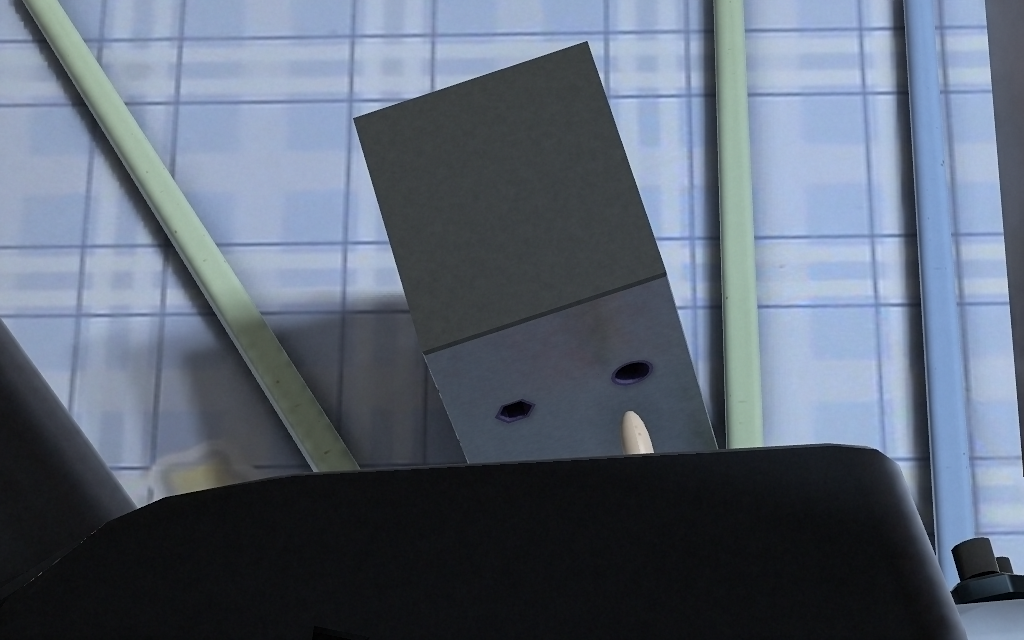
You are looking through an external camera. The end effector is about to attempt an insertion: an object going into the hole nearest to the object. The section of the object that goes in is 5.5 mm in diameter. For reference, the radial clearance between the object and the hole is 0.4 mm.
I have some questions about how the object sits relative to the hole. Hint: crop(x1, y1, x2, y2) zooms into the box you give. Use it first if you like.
crop(570, 340, 680, 450)
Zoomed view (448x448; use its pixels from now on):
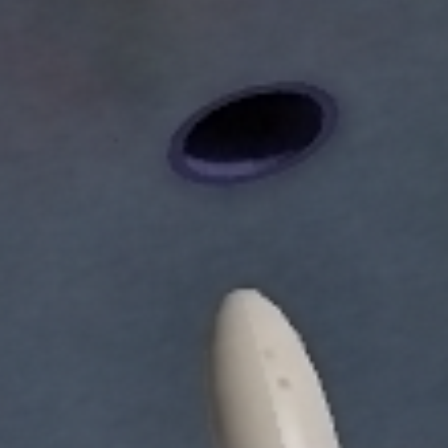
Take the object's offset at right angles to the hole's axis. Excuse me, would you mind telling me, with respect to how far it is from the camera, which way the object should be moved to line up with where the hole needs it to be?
Nearer the camera
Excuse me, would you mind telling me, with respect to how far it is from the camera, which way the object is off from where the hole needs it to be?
Too far from the camera
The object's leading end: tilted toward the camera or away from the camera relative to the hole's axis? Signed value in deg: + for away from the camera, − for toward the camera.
-12
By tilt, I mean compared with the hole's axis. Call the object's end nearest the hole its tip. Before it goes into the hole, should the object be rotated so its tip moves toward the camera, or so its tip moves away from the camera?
It should be rotated so its tip moves away from the camera.
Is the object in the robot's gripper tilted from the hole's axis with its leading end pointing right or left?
right
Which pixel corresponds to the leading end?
[237, 289]
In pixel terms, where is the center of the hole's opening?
[253, 134]
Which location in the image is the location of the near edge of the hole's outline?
[241, 97]
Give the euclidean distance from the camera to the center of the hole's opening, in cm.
66.2 cm
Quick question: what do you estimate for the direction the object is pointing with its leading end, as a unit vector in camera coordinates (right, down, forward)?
[-0.22, -0.91, 0.35]
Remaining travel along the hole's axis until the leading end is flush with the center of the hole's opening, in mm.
6.0 mm
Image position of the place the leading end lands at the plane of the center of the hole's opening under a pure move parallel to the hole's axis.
[200, 177]
